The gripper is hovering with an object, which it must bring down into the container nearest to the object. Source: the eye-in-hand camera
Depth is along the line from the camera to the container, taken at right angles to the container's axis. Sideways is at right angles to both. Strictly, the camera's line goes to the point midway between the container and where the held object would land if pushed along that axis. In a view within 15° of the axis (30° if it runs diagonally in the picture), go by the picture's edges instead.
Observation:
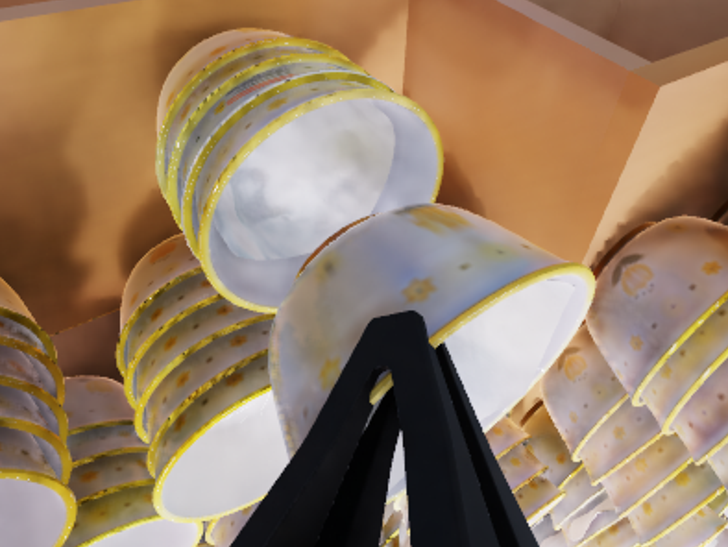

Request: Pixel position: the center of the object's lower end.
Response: (356, 271)

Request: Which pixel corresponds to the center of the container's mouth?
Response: (336, 215)

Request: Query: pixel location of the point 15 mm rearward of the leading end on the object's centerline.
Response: (377, 297)

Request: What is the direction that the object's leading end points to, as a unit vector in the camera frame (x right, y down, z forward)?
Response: [-0.57, -0.61, 0.55]

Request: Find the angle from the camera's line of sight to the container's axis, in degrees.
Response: 49°

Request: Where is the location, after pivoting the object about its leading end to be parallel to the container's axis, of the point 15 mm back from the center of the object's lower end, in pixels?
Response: (376, 297)

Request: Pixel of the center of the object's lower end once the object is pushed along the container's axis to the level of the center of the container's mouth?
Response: (317, 220)

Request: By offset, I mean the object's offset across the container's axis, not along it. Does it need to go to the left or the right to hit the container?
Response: right

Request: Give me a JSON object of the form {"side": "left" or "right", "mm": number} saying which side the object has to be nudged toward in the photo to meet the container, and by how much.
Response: {"side": "right", "mm": 7.8}

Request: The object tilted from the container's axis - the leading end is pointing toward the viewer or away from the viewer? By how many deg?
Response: Toward, 3°

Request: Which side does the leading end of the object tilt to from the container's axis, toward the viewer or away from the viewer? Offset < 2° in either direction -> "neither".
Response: Toward

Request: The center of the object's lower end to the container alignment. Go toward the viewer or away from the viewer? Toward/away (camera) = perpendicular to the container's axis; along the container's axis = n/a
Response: Away

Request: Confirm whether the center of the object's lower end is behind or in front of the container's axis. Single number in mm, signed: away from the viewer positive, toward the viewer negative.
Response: -5.1
